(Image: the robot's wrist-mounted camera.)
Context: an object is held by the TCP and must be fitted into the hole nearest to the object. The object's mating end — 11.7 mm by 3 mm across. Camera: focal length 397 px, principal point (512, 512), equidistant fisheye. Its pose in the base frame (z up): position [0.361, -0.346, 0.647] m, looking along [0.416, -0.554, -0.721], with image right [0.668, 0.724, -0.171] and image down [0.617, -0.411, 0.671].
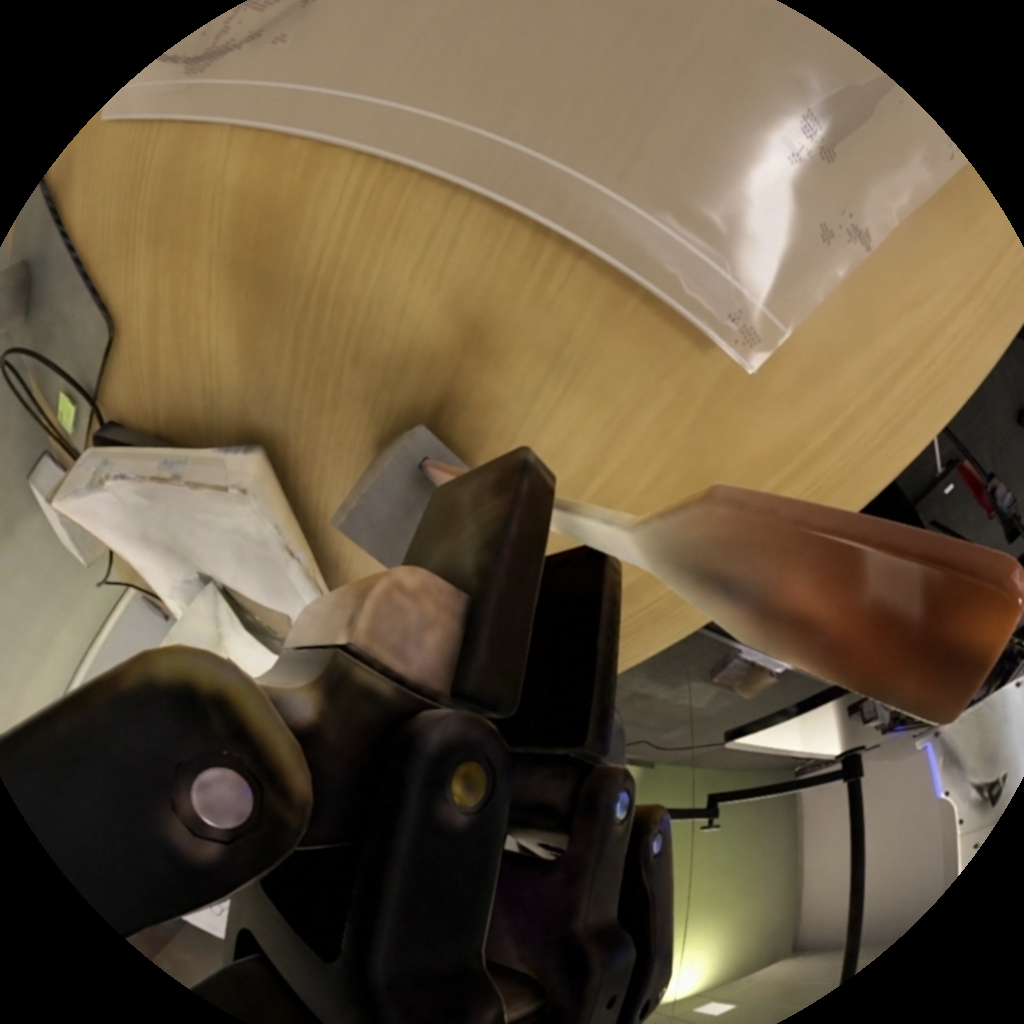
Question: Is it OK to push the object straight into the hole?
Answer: No. Tilt the object's tail end 7 deg toward the top of the picture and 5 deg away from the viewer, pivoting on its leading end. Turn it 11 deg anticlockwise, as seen from its tail end. Shift the object 2.4 mm away from the viewer. Then slide it straight in.

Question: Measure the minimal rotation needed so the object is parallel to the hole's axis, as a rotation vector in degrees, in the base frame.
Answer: [-8, -1, 2]

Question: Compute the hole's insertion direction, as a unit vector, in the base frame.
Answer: [-0.01, -0.83, -0.56]

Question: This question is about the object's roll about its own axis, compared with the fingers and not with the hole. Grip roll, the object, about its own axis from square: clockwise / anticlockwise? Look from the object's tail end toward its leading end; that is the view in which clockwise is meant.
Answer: clockwise

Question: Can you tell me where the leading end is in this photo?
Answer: (432, 473)

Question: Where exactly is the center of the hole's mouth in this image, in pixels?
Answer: (435, 473)

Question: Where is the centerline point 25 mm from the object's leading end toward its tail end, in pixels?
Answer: (453, 480)

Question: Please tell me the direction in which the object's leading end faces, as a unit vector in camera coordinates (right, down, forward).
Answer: [-0.45, -0.18, 0.88]

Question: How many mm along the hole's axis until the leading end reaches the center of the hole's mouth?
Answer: 3.5 mm

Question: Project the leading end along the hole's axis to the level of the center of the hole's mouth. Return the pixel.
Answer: (429, 473)

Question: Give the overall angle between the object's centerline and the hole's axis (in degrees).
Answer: 9
